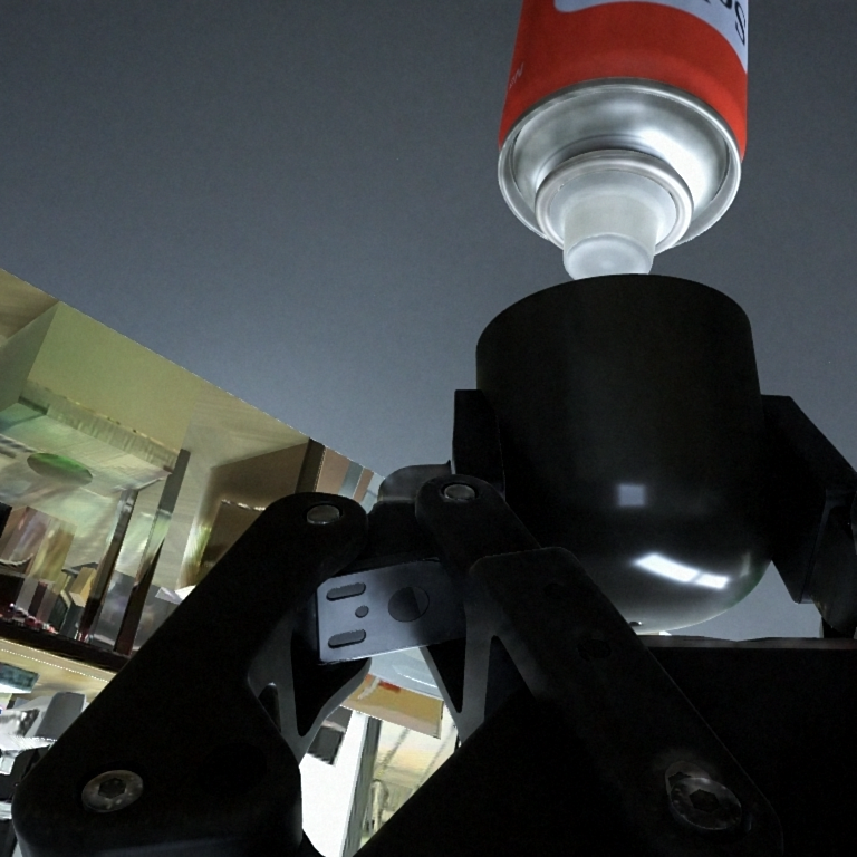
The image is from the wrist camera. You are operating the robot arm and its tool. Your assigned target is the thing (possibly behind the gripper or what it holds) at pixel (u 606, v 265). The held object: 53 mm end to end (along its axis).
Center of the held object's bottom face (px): [609, 351]
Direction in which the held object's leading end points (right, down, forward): [0.02, -0.90, 0.43]
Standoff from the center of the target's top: 0.018 m
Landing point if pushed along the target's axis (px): [616, 275]
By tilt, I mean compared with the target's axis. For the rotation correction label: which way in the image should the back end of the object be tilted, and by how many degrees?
Left, 8°
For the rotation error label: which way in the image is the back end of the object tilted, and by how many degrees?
Right, 8°
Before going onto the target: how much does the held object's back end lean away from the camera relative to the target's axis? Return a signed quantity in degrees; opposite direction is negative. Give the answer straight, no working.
3
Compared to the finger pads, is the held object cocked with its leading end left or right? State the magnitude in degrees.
0 deg
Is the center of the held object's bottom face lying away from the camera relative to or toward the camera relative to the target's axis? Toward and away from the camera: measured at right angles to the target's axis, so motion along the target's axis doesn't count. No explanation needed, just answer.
Away
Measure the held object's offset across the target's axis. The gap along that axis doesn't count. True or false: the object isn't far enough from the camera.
False
